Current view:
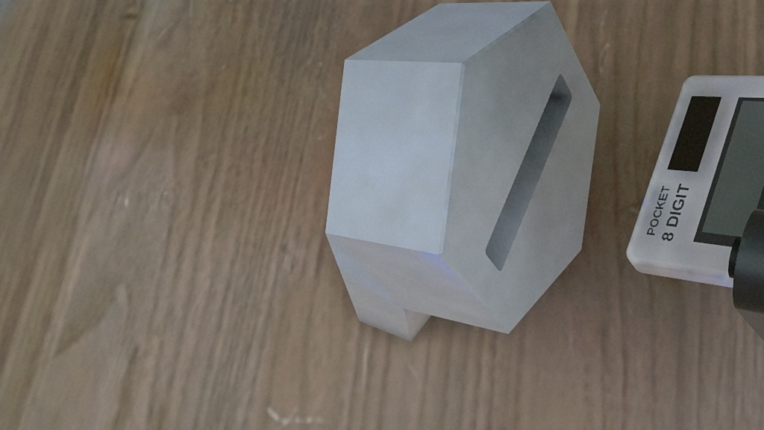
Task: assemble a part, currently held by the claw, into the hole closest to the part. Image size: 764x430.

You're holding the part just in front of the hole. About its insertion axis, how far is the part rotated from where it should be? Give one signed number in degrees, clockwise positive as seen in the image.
-3°

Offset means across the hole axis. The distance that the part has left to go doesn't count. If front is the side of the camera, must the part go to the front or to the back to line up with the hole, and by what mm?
To the front, 8.3 mm.

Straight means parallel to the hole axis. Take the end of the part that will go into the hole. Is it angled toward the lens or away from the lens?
Away from the lens

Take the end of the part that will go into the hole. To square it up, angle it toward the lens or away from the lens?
Toward the lens

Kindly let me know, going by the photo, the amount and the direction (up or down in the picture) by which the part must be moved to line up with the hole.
Down, 3.4 mm
